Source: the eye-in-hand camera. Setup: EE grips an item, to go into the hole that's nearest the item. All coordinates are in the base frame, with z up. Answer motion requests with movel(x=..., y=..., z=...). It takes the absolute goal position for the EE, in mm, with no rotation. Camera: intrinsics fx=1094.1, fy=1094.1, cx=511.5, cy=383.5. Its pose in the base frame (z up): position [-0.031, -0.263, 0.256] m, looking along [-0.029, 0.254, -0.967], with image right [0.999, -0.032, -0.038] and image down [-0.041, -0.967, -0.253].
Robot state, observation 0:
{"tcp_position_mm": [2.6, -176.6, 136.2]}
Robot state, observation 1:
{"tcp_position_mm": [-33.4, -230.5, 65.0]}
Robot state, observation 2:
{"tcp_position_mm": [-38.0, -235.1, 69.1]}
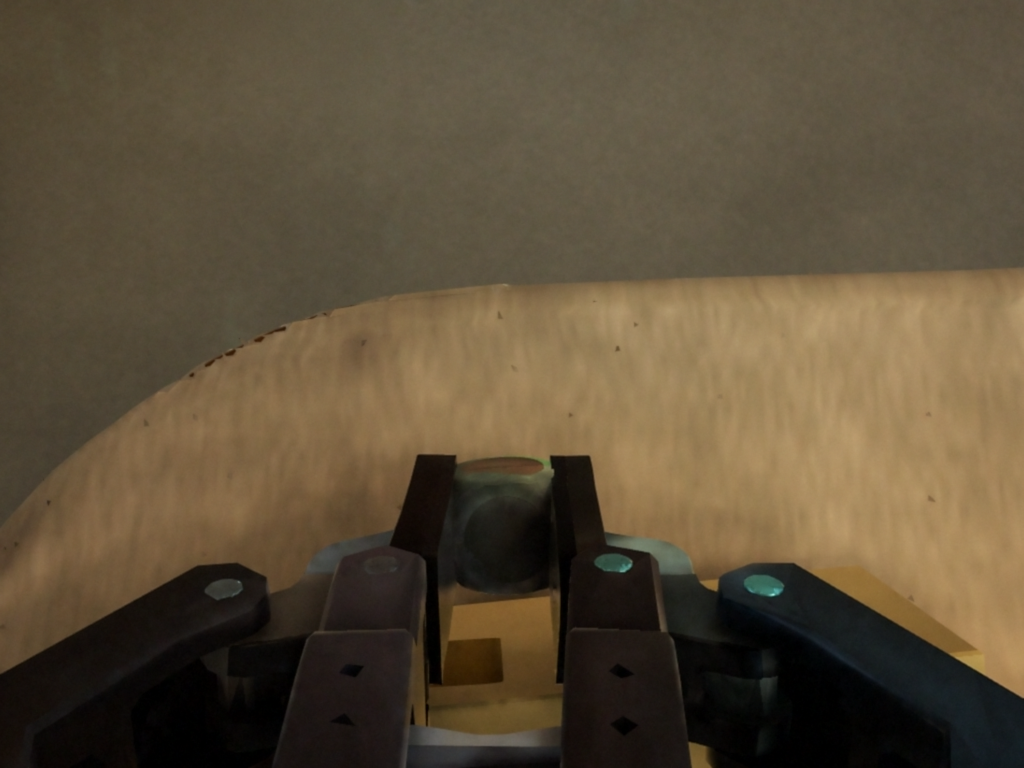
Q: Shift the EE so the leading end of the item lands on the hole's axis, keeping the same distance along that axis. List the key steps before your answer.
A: Now at [-38.0, -235.1, 69.1]
Move by [-13.8, 0.0, -2.0]
x: -38.0 - 13.8 = -51.8
y: -235.1 + 0.0 = -235.1
z: 69.1 - 2.0 = 67.1
Final answer: movel(x=-51.8, y=-235.1, z=67.1)
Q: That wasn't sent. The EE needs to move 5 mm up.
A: movel(x=-38.0, y=-235.1, z=74.1)
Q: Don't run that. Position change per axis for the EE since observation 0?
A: [-40.6, -58.5, -67.1]
